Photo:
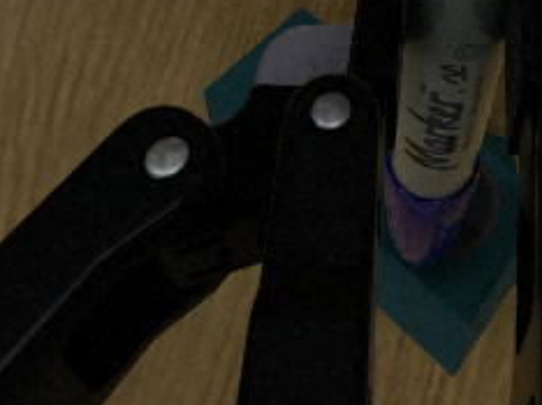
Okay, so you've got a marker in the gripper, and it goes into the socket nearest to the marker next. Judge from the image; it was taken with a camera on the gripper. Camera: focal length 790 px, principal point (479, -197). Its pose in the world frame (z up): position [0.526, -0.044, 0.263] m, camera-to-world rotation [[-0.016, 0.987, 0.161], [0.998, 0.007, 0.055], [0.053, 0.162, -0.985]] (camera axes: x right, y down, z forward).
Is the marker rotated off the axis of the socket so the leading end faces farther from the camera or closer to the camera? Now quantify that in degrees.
farther, 2 deg
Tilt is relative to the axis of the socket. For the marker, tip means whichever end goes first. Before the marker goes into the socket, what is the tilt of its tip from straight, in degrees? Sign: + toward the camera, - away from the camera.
-2°
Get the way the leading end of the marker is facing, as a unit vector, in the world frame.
[0.85, -0.06, -0.53]
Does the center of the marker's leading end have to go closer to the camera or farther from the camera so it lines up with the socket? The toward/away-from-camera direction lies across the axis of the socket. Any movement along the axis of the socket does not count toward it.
farther
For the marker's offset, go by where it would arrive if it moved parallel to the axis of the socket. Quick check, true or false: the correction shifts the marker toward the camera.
False
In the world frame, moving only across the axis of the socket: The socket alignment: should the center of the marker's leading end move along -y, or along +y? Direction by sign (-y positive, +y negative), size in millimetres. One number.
-7.6
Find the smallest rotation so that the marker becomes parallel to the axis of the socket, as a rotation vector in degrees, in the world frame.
[0, -2, 0]
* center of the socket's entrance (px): (448, 199)
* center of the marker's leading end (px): (422, 233)
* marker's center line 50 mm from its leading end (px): (434, 142)
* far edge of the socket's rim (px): (455, 155)
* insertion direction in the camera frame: [-0.11, 0.77, 0.63]
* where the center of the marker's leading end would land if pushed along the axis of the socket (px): (420, 247)
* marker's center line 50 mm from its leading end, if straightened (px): (436, 135)
